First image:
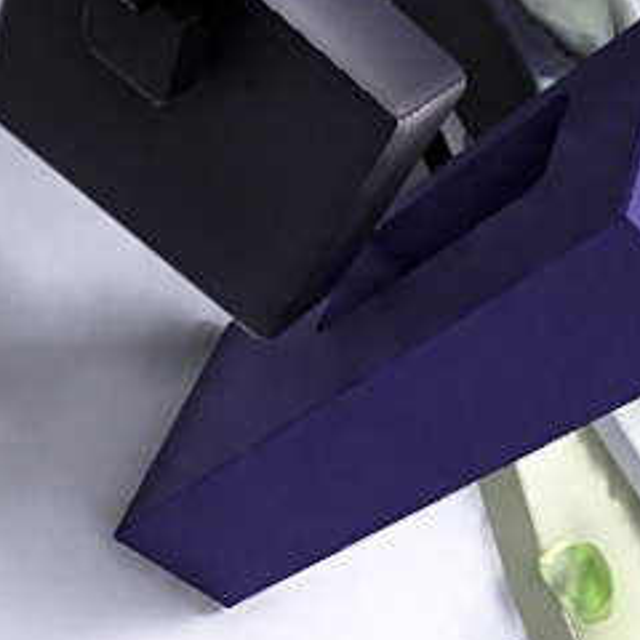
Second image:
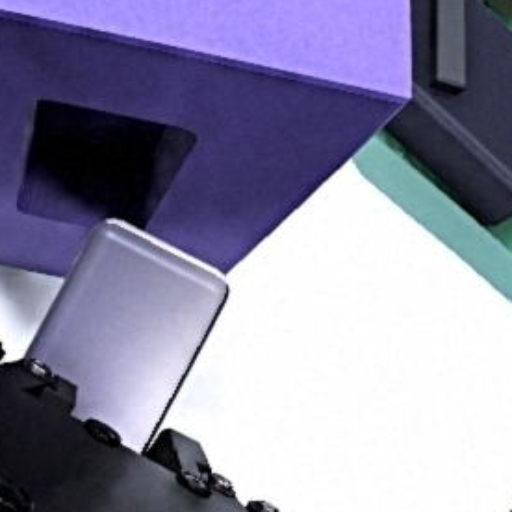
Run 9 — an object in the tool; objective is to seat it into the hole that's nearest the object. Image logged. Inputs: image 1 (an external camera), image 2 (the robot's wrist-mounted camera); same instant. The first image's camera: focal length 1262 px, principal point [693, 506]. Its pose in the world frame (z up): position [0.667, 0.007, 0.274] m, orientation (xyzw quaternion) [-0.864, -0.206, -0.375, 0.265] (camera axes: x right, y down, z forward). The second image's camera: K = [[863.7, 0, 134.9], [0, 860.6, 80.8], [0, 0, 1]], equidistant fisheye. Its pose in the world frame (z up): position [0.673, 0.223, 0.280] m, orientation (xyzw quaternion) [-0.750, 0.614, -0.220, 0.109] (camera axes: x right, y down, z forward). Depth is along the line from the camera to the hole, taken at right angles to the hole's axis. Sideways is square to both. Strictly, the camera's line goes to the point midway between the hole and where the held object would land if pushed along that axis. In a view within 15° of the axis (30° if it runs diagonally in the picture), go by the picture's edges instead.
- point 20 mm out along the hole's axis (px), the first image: [364, 148]

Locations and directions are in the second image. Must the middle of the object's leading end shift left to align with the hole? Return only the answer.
yes

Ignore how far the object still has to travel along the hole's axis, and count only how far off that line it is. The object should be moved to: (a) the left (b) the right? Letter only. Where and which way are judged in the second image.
a
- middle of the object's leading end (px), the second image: [157, 248]
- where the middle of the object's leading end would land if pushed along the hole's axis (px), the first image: [419, 265]
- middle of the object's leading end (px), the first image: [367, 219]
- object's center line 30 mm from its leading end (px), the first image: [243, 112]

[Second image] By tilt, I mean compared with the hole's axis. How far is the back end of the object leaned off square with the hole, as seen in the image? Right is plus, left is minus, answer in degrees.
-18°

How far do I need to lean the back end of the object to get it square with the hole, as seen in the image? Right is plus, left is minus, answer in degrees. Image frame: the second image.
18°
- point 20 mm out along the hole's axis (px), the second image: [77, 263]
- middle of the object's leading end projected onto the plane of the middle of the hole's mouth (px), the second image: [165, 192]
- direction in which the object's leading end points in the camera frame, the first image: [0.75, 0.64, 0.17]
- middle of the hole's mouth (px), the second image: [93, 179]

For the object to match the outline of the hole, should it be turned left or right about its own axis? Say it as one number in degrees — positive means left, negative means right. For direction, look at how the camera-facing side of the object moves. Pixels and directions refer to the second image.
-1

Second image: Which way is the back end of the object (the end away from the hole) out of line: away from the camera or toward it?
Away from the camera
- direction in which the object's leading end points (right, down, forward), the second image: [0.46, -0.86, 0.22]
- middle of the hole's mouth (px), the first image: [438, 216]

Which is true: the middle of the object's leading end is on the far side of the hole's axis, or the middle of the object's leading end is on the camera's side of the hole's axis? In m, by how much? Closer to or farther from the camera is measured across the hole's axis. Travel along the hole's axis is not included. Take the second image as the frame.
far side, 0.0009 m
